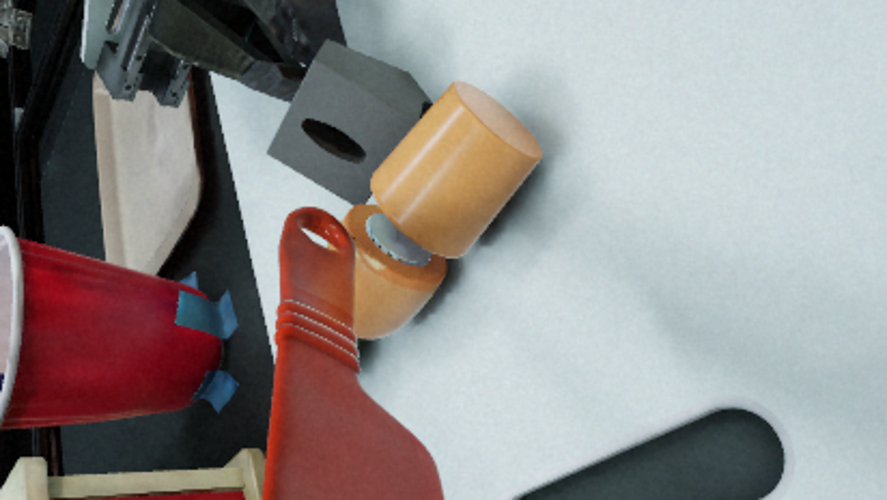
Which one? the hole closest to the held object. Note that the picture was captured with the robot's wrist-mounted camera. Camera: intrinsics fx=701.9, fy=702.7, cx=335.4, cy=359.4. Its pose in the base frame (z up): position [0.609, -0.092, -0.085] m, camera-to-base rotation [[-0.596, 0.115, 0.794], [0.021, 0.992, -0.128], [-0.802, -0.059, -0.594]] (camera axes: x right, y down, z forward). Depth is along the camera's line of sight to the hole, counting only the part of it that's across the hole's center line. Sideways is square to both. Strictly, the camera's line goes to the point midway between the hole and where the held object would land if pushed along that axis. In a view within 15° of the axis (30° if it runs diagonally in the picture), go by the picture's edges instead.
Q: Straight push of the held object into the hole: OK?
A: No. Tilt the held object's tail end 10.3° left and 9.1° away from the camera, pivoting on its leading end. Shift the held object 4.8 mm left and 9.7 mm towards the camera. Then push it straight in.

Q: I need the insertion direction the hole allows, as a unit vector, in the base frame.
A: [0.43, -0.71, -0.55]

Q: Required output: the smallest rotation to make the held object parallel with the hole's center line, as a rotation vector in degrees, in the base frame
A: [5, 10, -9]

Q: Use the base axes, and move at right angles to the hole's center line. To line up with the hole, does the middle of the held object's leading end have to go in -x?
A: Yes

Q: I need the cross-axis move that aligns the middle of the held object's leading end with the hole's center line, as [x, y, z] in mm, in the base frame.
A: [-5.8, -7.5, 5.1]

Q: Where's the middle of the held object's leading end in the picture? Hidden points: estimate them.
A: (317, 218)

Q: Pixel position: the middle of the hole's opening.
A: (334, 141)

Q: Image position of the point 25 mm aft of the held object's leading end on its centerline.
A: (320, 254)

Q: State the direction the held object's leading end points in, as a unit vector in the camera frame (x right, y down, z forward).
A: [-0.05, -0.57, 0.82]

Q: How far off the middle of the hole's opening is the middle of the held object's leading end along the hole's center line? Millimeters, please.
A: 33.4 mm

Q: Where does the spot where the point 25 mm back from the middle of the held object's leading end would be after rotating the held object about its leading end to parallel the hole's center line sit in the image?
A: (300, 260)

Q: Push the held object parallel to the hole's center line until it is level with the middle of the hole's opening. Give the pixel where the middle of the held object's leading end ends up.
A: (336, 172)

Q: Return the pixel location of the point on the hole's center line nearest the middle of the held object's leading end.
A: (314, 185)
